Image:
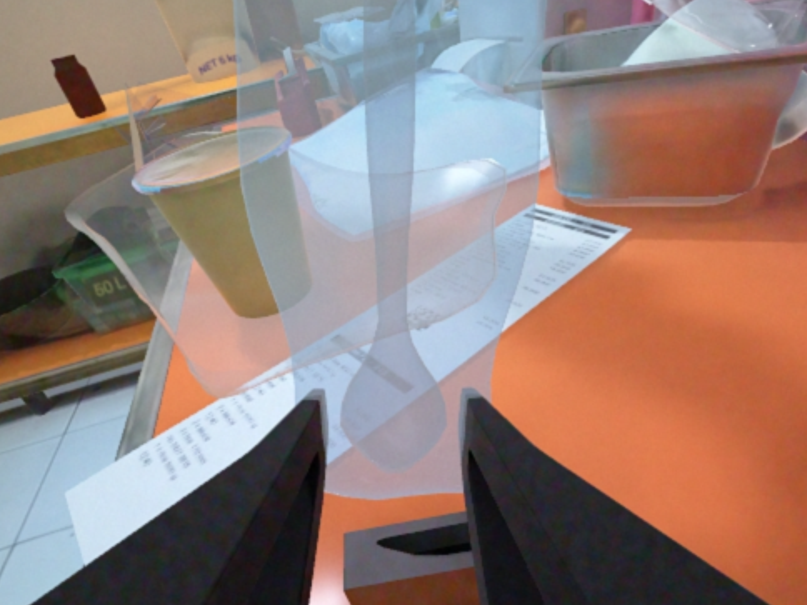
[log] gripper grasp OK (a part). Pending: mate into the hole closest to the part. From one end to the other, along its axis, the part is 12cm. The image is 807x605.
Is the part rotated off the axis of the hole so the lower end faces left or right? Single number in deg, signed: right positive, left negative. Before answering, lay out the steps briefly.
Lower end at (394, 491)
50 mm back along its center line: (392, 338)
If it were straight, that would be at (348, 346)
The difference has a component of 45.3 px right
At about 4.95 px/mm, that's 45.3 / 4.95 = 9.2 mm
Its upper end leans asin(9.2 / 50) = 11° that way, so its lower end points left
=> -11
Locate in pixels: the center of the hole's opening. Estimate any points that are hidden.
(459, 537)
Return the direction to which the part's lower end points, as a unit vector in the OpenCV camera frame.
[0.00, 0.83, 0.56]
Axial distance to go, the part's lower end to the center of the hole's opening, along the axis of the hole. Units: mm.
30.1 mm
